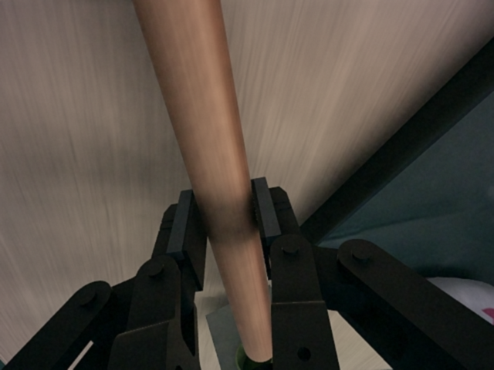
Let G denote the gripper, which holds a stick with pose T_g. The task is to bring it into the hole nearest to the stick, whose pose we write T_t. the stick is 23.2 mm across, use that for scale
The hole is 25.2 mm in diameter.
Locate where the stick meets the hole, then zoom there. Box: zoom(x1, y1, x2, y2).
zoom(200, 230, 340, 370)
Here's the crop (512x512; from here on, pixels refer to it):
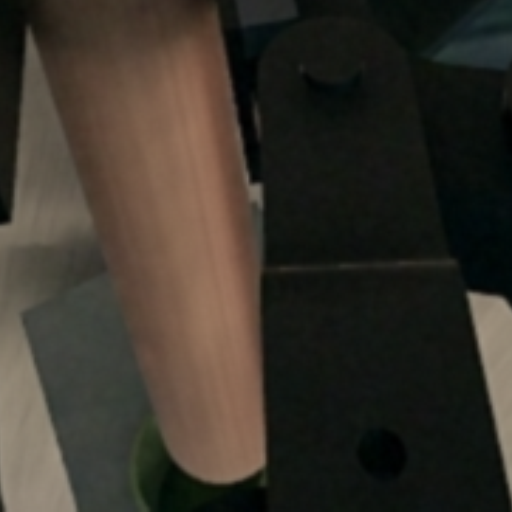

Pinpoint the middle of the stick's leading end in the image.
[222, 417]

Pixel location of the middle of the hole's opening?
[199, 461]

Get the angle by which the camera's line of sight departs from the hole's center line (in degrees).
20

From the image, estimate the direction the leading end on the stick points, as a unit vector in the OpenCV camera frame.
[0.14, 0.81, 0.57]

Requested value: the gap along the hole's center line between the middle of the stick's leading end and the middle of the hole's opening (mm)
17.9

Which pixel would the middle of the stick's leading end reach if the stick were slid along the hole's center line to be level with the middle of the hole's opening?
[234, 453]

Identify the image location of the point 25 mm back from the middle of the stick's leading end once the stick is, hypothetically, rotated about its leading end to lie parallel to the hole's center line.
[203, 358]

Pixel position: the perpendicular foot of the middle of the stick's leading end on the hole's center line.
[185, 425]

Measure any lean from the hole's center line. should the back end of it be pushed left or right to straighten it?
left

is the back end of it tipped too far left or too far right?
right

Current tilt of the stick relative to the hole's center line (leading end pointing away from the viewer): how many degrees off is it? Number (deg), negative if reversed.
-3

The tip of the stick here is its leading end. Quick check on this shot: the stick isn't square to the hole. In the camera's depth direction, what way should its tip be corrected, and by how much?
Away from the camera, 3°

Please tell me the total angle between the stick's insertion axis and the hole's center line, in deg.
4
